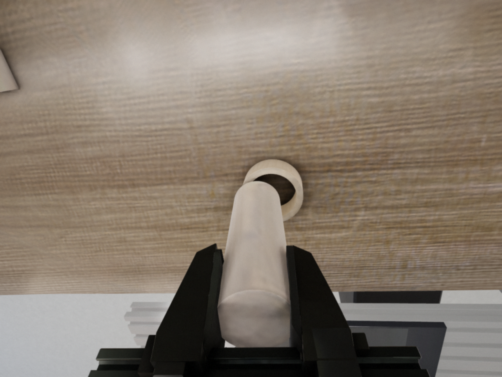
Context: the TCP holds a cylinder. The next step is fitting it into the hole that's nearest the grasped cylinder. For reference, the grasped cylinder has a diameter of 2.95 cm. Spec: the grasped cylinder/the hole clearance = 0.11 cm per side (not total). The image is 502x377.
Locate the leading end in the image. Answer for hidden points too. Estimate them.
[257, 201]

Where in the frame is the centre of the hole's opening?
[271, 196]

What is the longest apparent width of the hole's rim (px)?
49 px

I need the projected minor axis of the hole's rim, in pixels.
44 px

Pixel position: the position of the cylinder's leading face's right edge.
[279, 204]

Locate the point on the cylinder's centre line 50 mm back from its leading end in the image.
[256, 249]

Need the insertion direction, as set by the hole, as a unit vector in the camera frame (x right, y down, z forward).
[0.12, -0.44, 0.89]

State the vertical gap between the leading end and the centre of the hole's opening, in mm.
5.1 mm

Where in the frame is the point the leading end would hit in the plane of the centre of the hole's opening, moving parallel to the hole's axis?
[257, 198]

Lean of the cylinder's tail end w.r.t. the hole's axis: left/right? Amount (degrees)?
Right, 5 degrees

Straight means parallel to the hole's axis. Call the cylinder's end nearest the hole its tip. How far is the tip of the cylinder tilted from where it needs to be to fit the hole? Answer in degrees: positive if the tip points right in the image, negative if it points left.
-5°

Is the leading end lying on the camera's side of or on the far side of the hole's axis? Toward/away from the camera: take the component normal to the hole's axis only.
Far side

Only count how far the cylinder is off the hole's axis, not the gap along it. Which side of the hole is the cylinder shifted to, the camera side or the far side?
The far side, 2.6 mm.

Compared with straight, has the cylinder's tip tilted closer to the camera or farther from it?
Farther from the camera.

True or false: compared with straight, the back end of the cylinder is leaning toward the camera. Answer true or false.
true
